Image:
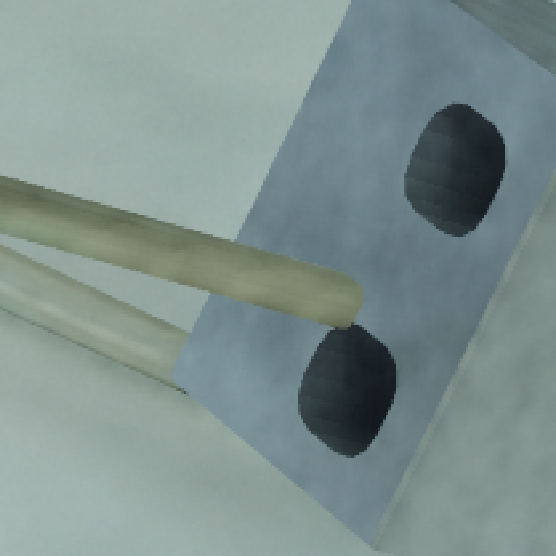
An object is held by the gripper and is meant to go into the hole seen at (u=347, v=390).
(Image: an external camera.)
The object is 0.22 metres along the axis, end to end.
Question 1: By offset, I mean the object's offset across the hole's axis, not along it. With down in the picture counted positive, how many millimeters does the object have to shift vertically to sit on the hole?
7.1 mm

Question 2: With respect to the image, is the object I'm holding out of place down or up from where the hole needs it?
up

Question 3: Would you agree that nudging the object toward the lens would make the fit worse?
Yes

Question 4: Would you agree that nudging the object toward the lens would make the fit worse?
Yes

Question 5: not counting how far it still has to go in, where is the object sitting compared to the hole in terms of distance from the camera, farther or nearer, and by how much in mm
nearer, 3.6 mm
